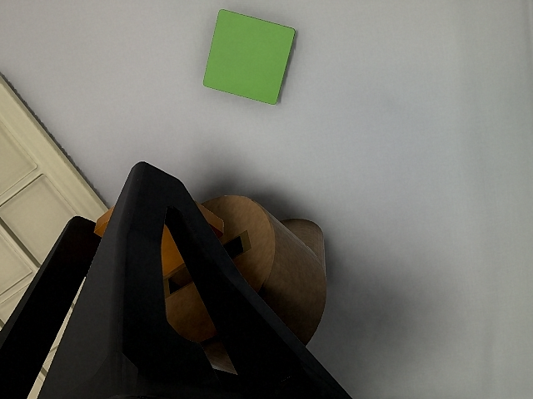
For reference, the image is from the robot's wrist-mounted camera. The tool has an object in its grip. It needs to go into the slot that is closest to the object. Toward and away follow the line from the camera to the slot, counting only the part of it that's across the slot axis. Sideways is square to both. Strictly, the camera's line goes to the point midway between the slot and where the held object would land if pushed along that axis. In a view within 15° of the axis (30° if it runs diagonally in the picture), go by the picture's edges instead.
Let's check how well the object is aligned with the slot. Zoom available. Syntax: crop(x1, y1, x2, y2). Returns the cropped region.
crop(140, 170, 310, 340)
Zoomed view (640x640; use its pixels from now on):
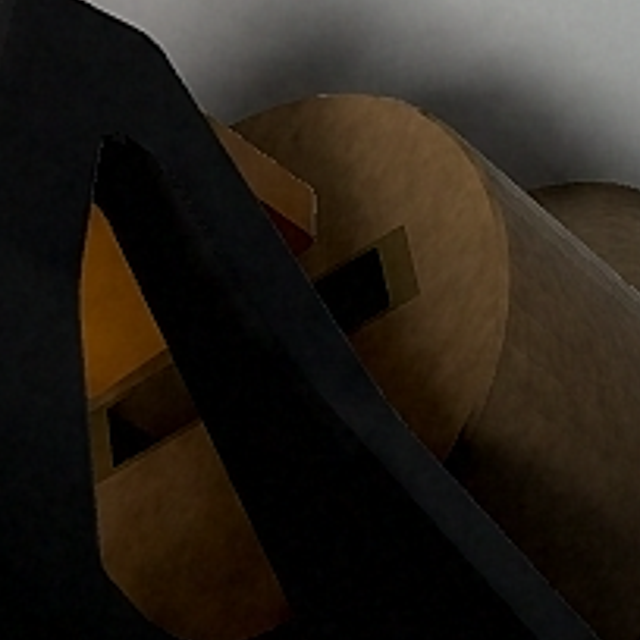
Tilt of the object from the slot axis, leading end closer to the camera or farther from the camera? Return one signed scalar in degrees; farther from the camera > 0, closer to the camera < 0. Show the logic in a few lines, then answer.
If it were straight, the object would be seen about 49° from end-on
It's seen about 62° from end-on
Its back end leans 62 - 49 = 13° farther from the camera, so its leading end points closer to the camera
Final answer: -13
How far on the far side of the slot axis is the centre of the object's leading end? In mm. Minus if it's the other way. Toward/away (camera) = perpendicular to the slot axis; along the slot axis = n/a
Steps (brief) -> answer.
Leading end at (202, 301), slot at (243, 358)
Gap along the axis ≈ 2.9 mm
Pushed straight in, it lands at (226, 317)
Its miss has a component of 37.5 px farther from the camera
Scale that way ≈ 8.69 px/mm
Offset = 37.5 / 8.69 = 4.3 mm
Final answer: 4.3
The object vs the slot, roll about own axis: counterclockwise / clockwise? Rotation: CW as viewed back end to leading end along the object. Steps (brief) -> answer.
Across its leading end, its midline runs from (91, 379) to (321, 218)
Matched to the slot, that would run from (90, 388) to (321, 209)
So it's rolled about 4° clockwise
Final answer: Clockwise
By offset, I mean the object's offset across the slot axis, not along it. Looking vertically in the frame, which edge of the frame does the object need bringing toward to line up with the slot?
The bottom edge
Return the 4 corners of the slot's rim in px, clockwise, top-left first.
(106, 408), (377, 245), (390, 305), (113, 468)
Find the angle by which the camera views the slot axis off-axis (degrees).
48
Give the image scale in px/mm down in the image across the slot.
13.3
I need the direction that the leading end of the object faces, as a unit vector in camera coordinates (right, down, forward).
[0.67, 0.53, 0.51]
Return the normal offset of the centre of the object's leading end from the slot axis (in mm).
4.7
